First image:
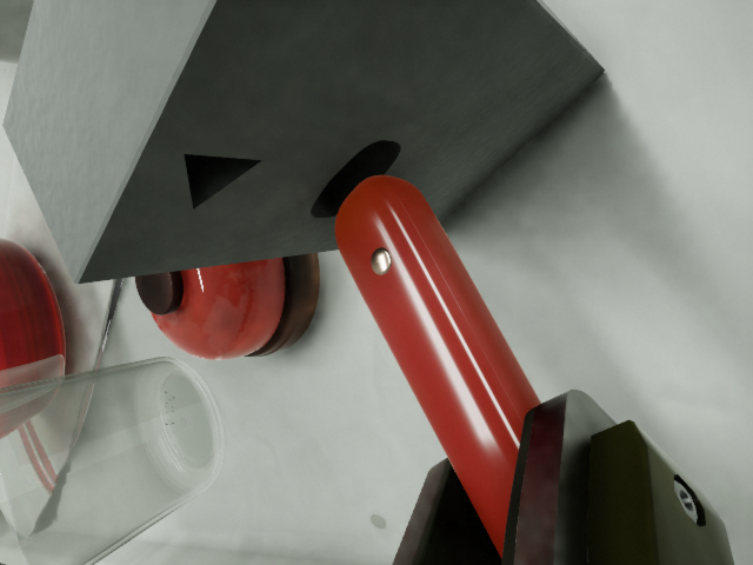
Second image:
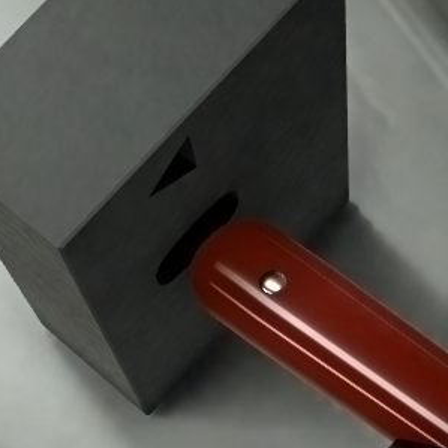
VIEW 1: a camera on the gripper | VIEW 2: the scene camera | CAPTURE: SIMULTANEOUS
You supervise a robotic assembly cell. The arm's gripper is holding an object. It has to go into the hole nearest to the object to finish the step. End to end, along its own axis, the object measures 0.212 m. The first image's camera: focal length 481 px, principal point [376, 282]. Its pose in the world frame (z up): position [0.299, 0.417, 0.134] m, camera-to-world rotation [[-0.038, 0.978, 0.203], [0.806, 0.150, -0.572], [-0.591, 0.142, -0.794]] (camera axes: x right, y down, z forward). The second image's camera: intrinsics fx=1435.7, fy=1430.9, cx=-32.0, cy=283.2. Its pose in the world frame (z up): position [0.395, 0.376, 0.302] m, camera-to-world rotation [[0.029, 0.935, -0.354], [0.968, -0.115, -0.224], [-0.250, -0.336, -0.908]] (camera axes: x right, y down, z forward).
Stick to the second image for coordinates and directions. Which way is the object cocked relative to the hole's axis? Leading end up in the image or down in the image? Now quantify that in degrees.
2 deg down
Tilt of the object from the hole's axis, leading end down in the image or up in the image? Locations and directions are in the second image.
Down
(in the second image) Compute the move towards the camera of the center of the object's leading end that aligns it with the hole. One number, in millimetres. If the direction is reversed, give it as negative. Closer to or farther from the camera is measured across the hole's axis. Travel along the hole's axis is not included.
0.2
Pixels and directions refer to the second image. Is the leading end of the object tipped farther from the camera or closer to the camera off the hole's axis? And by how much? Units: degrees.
9 deg farther
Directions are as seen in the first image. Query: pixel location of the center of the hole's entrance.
[355, 181]
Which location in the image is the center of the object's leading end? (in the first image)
[361, 189]
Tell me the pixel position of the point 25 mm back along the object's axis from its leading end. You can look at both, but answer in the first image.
[422, 301]
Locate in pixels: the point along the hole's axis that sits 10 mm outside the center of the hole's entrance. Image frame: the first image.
[383, 223]
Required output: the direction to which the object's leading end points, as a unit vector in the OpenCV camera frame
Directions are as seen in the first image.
[-0.42, -0.83, 0.37]
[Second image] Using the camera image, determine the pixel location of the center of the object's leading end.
[206, 244]
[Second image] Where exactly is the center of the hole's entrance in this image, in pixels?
[197, 238]
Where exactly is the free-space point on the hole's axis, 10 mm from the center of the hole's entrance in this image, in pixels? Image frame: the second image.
[240, 272]
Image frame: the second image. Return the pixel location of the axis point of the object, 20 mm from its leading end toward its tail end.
[291, 306]
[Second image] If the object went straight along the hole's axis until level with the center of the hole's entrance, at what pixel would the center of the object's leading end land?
[198, 238]
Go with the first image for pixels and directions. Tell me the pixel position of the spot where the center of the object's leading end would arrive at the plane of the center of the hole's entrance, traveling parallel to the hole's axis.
[356, 181]
